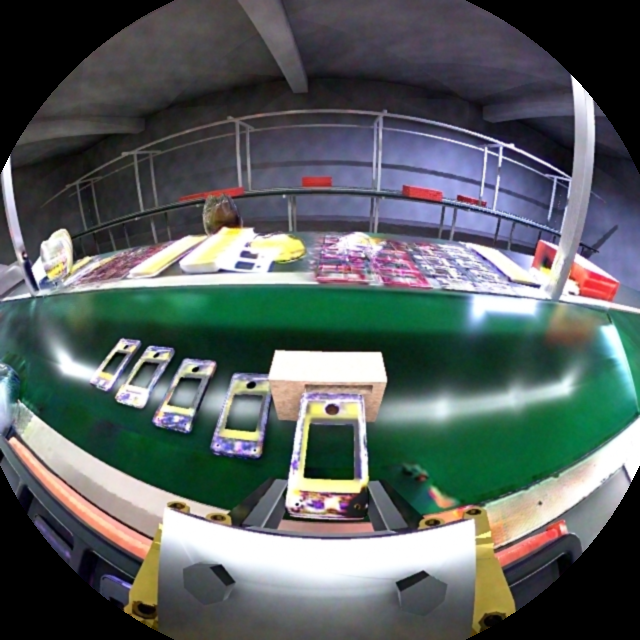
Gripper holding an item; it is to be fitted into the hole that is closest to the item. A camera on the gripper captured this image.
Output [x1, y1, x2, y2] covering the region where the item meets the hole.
[220, 340, 460, 580]
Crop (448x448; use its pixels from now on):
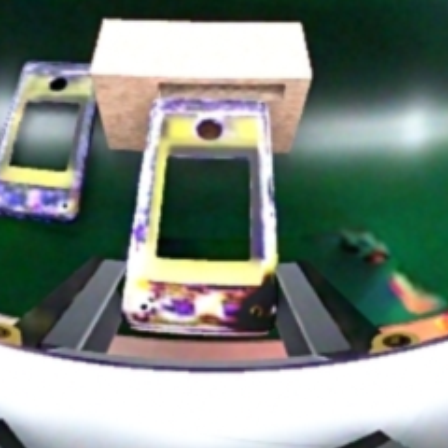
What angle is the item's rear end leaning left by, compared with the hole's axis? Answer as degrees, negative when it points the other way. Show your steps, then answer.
Leading end at (210, 102)
50 mm back along its center line: (205, 199)
If it were straight, that would be at (209, 199)
The difference has a component of 3.5 px left
At about 2.56 px/mm, that's 3.5 / 2.56 = 1.4 mm
Its rear end leans asin(1.4 / 50) = 2° that way, so its leading end points right
Answer: 2
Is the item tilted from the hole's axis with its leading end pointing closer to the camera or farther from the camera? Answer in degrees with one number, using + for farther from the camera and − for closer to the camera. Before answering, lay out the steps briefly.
Leading end at (210, 102)
50 mm back along its center line: (205, 199)
If it were straight, that would be at (209, 199)
The difference has a component of 0.5 px closer to the camera
At about 1.05 px/mm, that's 0.5 / 1.05 = 0.5 mm
Its rear end leans asin(0.5 / 50) = 1° that way, so its leading end points farther from the camera
Answer: 1
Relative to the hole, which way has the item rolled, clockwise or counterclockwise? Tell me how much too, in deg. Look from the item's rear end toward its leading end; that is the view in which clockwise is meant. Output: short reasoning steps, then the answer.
Across its leading end, its midline runs from (156, 100) to (264, 102)
Matched to the hole, that would run from (156, 99) to (264, 103)
So it's rolled about 1° counterclockwise
Answer: Counterclockwise, 1 degree
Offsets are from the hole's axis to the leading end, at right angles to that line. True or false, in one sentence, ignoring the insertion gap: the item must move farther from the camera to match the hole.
False, it must not move farther from the camera.
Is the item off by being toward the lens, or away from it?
Away from the lens, 5.2 mm.
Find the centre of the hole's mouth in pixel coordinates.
(221, 92)
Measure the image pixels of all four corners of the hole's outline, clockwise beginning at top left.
(156, 82), (286, 84), (282, 100), (158, 98)
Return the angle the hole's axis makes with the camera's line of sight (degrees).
51 degrees
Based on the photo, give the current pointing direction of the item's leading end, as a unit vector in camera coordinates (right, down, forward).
[0.07, -0.56, 0.83]
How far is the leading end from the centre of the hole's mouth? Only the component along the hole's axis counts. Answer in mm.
1.6 mm
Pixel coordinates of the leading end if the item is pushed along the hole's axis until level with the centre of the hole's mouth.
(210, 99)
